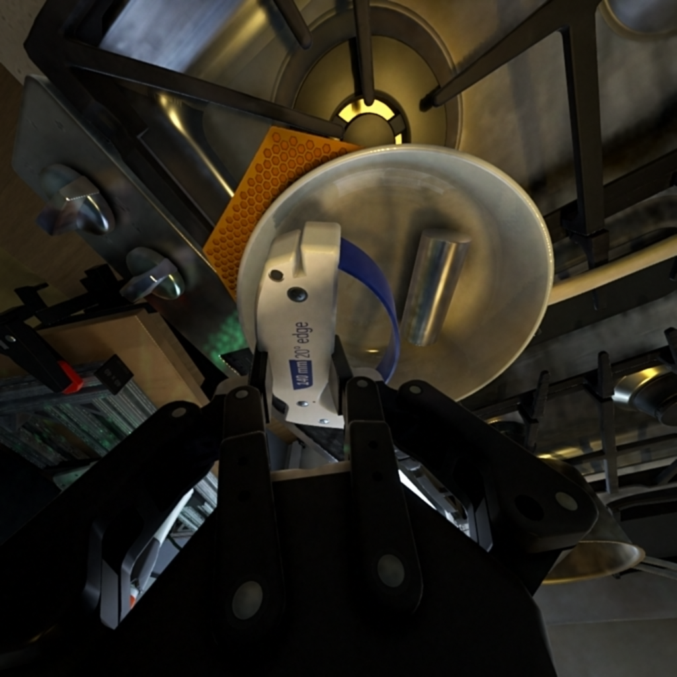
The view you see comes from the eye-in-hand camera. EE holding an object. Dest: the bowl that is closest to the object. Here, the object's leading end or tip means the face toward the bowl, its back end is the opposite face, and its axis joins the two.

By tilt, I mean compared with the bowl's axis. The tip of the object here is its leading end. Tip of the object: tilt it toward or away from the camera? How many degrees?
Away, 14.2°

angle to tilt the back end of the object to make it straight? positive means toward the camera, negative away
+14.2°

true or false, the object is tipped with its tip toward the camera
true

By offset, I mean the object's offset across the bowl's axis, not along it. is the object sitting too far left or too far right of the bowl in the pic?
too far left

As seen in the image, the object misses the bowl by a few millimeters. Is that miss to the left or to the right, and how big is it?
To the left, 33.8 mm

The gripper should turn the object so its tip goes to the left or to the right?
So the tip goes to the left.

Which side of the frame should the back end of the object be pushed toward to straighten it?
Right
